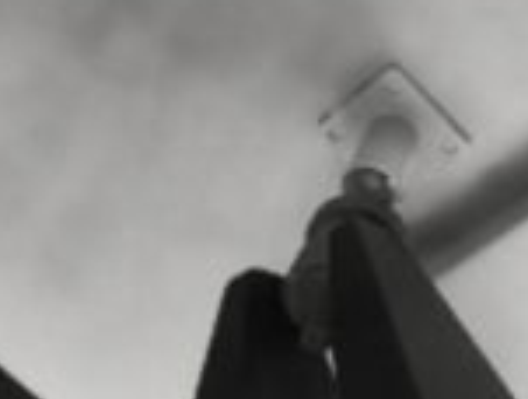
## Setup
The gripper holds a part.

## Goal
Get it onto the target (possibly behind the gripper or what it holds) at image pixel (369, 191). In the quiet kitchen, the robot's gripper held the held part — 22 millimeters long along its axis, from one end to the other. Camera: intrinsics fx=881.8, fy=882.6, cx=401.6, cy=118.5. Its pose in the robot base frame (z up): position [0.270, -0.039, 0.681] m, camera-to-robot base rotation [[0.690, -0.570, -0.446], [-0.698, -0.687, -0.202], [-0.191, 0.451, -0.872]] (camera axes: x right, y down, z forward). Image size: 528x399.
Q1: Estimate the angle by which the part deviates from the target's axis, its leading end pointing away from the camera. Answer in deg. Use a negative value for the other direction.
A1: 1
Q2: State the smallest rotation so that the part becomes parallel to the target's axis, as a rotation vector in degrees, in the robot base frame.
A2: [1, 0, 0]
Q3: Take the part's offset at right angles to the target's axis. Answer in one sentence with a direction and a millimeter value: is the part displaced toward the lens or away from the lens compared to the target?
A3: It is displaced 7.1 mm away from the lens.
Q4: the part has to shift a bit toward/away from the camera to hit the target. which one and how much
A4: toward, 7.1 mm
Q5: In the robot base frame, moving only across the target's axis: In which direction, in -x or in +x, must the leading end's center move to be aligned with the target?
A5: +x
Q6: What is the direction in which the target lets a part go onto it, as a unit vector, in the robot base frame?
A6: [0.00, 0.00, -1.00]
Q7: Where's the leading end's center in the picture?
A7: (361, 237)
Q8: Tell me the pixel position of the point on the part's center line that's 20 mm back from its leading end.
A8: (320, 330)
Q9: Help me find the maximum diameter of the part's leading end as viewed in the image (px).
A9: 105 px
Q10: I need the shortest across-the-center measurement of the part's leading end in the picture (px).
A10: 85 px
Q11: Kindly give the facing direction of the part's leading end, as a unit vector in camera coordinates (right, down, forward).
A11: [0.20, -0.44, 0.88]
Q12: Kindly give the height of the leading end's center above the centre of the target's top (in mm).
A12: 0.9 mm
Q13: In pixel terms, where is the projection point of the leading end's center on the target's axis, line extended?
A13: (368, 194)
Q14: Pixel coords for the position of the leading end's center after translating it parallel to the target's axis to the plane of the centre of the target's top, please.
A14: (362, 234)
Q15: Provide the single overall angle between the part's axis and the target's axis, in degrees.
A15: 1°
